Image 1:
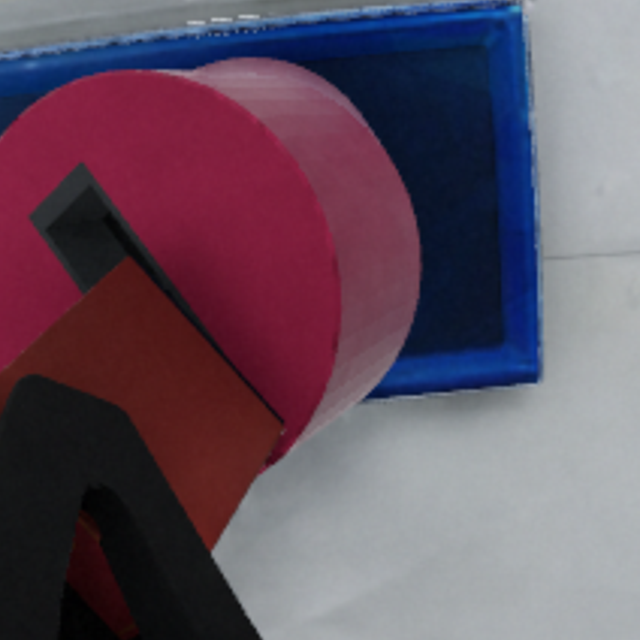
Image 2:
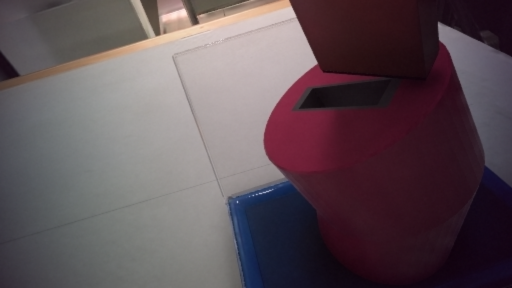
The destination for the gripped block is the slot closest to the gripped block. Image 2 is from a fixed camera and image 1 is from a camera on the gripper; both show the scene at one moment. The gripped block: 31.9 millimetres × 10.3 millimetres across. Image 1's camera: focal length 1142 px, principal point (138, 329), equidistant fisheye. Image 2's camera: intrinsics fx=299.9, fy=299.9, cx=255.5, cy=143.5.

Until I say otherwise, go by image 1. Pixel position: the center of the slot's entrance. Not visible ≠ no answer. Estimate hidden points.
(129, 293)

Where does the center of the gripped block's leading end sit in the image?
(187, 357)

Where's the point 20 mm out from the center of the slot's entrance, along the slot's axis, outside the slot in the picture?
(54, 316)

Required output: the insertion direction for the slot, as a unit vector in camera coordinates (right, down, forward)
[0.50, -0.18, 0.85]

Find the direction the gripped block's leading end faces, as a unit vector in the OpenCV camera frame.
[0.39, -0.42, 0.82]

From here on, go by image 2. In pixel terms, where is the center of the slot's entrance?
(340, 95)

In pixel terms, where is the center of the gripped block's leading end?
(375, 64)

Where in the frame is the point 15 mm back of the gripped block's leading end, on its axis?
(363, 23)

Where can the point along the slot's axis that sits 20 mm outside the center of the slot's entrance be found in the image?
(310, 49)

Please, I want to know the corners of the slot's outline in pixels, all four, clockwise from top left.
(312, 88), (392, 78), (377, 105), (298, 108)

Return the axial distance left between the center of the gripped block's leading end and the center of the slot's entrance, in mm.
6.7

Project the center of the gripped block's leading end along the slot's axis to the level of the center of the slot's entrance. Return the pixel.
(383, 80)

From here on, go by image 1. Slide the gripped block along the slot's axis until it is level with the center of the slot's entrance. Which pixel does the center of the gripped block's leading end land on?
(208, 347)

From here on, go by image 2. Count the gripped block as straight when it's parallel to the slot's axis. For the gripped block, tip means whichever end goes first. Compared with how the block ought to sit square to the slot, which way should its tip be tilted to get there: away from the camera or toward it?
Toward it

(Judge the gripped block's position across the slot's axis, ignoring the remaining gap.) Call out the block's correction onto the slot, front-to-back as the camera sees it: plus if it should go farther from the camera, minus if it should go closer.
+5.4 mm

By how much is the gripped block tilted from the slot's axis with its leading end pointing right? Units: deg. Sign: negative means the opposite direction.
-7

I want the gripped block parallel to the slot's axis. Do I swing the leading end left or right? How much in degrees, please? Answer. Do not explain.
7° right

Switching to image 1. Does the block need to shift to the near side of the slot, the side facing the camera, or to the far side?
far

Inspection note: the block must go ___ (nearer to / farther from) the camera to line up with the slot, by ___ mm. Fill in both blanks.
Farther from, 9.2 mm
